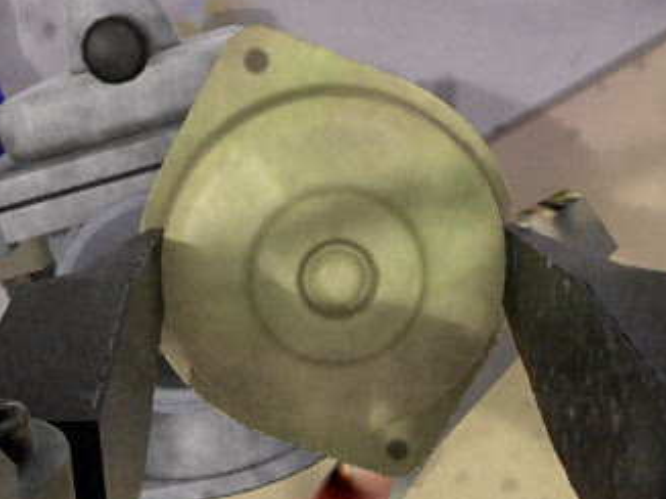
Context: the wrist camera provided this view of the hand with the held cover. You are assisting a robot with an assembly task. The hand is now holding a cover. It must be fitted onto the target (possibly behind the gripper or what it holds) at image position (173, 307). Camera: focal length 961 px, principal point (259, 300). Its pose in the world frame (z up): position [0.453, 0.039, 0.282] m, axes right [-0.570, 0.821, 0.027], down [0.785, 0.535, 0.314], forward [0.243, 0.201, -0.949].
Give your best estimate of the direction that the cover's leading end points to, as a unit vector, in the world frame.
[0.08, 0.06, -0.99]
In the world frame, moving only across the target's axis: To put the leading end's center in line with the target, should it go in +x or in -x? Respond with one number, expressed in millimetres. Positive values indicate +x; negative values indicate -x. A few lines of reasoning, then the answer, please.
Move right ≈ -22.4 mm, along [-0.61, 0.79, 0.00]
Move away from the camera ≈ 7.1 mm, along [0.79, 0.61, 0.00]
x: -22.4 × -0.61 + 7.1 × 0.79 = 19.3 mm
Final answer: +19.3
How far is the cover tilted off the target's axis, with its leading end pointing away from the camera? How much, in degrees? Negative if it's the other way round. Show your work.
Leading end at (329, 262)
10 mm back along its center line: (336, 276)
If it were straight, that would be at (336, 284)
The difference has a component of 7.6 px toward the camera
At about 7.49 px/mm, that's 7.6 / 7.49 = 1.0 mm
Its rear end leans asin(1.0 / 10) = 6° that way, so its leading end points away from the camera
Final answer: +6
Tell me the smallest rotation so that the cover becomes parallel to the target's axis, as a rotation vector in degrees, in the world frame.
[-4, 5, 0]
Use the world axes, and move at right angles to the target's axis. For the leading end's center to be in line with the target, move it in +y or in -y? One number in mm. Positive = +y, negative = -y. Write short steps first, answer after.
Move right ≈ -22.4 mm, along [-0.61, 0.79, 0.00]
Move away from the camera ≈ 7.1 mm, along [0.79, 0.61, 0.00]
y: -22.4 × 0.79 + 7.1 × 0.61 = -13.4 mm
Final answer: -13.4
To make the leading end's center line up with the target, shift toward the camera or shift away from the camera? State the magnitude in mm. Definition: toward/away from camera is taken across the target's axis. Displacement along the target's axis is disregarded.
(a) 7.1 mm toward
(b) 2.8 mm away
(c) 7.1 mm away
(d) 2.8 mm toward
c
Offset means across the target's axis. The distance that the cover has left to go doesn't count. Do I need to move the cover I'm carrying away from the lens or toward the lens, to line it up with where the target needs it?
I need to move it away from the lens.
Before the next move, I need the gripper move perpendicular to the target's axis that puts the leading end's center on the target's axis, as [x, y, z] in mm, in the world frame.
[19.3, -13.3, 0.0]
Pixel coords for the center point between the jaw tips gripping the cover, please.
(329, 244)
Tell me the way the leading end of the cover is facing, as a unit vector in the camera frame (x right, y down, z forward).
[-0.02, -0.22, 0.98]
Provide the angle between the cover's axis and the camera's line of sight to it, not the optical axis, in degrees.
12
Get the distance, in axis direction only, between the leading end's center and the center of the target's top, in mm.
5.9
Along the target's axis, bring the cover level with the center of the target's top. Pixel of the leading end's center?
(325, 251)
